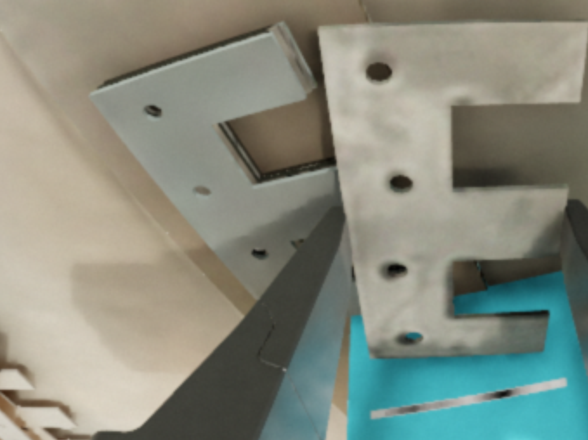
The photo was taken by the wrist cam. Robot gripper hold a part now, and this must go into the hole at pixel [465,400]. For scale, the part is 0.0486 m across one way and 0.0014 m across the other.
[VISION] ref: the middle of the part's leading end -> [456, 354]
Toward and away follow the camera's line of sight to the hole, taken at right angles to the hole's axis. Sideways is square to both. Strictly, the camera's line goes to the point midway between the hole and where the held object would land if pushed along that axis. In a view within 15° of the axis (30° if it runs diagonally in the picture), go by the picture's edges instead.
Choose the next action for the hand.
Swing the part's back end 17 degrees to the left, pivoting on its leading end. Move the part 5.0 mm to the left and 8.0 mm nearer to the camera. Then push it straight in.

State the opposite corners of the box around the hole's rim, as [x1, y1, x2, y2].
[384, 381, 551, 416]

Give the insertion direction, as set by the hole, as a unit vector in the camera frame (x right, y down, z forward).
[0.28, 0.65, 0.70]

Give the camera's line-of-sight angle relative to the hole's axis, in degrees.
28

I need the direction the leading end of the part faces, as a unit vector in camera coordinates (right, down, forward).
[0.01, 0.76, 0.65]

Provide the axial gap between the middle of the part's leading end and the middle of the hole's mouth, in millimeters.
11.2

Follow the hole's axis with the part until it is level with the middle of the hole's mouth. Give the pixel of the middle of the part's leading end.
[467, 371]
